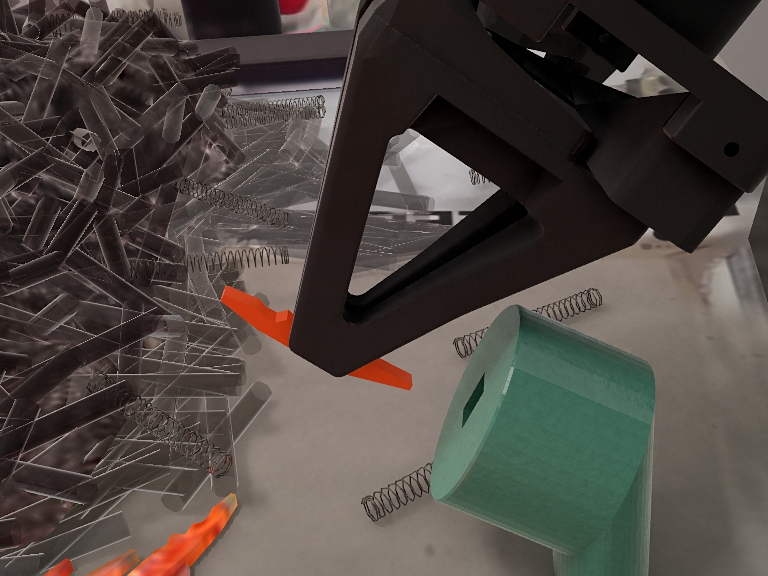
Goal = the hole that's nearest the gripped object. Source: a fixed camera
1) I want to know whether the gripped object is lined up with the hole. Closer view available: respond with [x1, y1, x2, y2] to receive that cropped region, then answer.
[370, 320, 550, 500]
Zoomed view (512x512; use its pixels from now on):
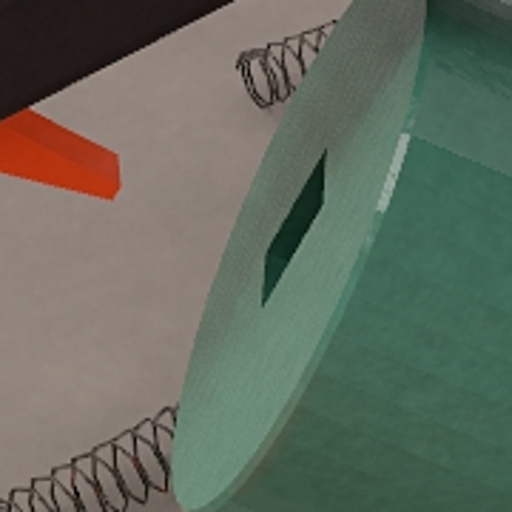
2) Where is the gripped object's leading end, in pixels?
[114, 179]
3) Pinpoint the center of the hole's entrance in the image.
[293, 229]
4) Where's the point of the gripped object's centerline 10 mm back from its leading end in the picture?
[8, 126]
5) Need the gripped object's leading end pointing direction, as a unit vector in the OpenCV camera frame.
[0.87, 0.45, 0.22]
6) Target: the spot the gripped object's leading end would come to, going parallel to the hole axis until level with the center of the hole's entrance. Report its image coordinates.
[272, 246]
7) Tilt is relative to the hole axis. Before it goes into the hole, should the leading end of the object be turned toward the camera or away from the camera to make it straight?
toward
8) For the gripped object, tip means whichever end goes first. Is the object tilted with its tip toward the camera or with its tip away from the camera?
It's tilted 8° with its tip away from the camera.
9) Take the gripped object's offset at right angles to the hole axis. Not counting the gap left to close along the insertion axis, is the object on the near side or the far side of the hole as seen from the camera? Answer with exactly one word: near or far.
far
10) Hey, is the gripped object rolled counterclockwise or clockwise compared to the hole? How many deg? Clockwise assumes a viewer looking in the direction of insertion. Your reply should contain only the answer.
8 degrees counterclockwise
